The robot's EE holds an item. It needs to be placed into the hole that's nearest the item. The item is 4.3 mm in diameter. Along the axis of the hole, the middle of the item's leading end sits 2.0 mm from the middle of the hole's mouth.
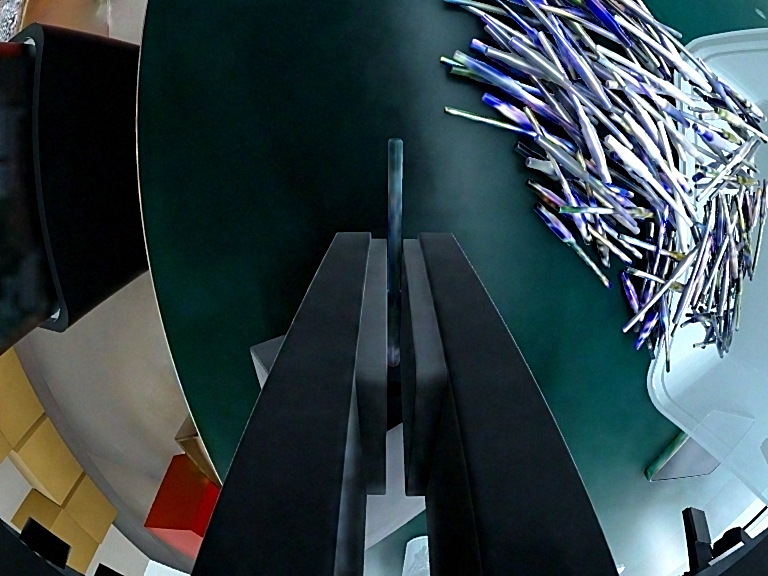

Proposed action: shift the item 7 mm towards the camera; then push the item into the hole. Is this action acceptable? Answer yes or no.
No. Tilt the item's tail end 14.0° away from the camera, pivoting on its leading end. Then make that move, and guide it straight in.

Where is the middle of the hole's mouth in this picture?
[393, 388]

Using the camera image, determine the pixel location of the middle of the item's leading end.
[393, 362]

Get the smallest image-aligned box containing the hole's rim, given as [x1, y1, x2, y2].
[381, 381, 405, 396]

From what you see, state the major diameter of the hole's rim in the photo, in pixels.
24

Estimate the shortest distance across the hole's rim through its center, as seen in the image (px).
15

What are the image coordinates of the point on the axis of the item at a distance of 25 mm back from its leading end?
[394, 277]

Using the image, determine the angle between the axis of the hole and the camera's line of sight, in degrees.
48.9

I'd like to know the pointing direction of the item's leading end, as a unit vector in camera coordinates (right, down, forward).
[0.01, 0.79, 0.61]

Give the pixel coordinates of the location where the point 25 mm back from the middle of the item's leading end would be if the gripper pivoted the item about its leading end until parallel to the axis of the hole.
[390, 263]

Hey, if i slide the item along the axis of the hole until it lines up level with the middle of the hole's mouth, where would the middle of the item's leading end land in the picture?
[393, 369]
